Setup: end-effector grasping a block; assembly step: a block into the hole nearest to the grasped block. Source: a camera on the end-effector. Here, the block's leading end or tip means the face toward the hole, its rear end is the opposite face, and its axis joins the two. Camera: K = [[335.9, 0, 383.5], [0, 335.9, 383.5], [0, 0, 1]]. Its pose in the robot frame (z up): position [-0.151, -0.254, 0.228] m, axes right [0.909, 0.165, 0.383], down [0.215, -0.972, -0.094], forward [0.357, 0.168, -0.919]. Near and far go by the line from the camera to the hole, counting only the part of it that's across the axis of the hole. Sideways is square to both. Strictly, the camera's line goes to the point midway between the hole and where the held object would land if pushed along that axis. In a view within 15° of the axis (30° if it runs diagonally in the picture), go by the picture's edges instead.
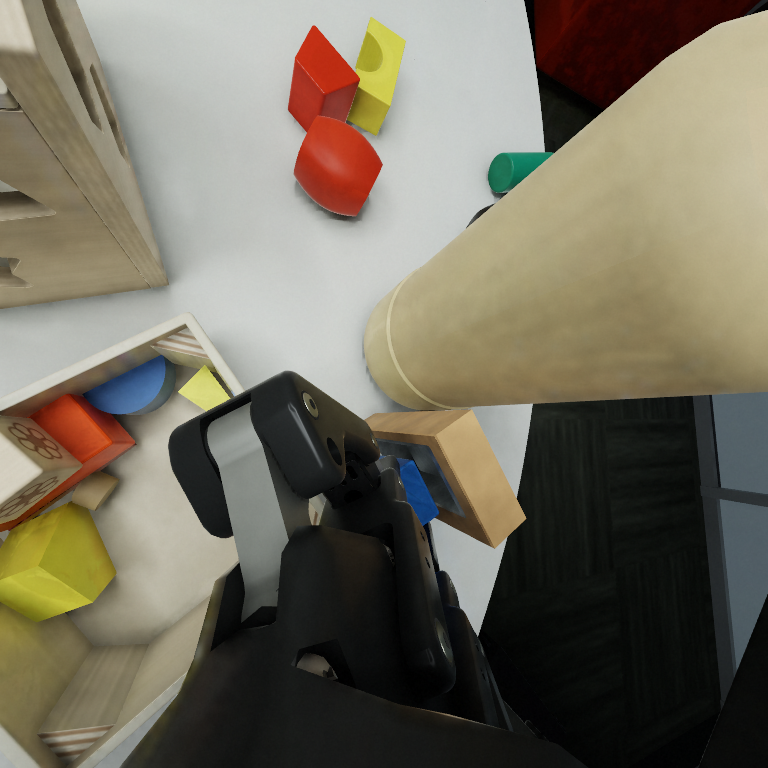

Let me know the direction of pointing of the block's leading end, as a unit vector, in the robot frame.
[0.79, 0.62, -0.03]
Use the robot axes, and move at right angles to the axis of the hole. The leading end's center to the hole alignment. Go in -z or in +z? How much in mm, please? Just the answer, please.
+z, 8.9 mm
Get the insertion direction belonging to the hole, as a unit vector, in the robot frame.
[0.76, 0.65, 0.00]
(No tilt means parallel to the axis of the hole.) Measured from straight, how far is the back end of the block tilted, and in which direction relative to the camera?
2°, toward the camera
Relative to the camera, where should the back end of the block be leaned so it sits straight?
Away from the camera
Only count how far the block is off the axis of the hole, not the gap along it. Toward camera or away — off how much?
9.6 mm away from the camera.
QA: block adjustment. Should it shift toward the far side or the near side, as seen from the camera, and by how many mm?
Near side, 9.6 mm
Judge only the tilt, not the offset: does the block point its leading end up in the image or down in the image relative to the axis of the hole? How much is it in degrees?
down, 2°
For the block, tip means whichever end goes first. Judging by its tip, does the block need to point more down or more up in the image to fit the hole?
up
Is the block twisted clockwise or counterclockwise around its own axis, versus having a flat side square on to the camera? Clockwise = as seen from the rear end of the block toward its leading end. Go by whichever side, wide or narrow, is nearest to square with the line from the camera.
clockwise
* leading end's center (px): (399, 478)
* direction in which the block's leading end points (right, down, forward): [0.81, -0.43, 0.41]
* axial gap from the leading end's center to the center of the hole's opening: 4.5 mm
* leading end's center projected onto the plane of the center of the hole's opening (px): (405, 474)
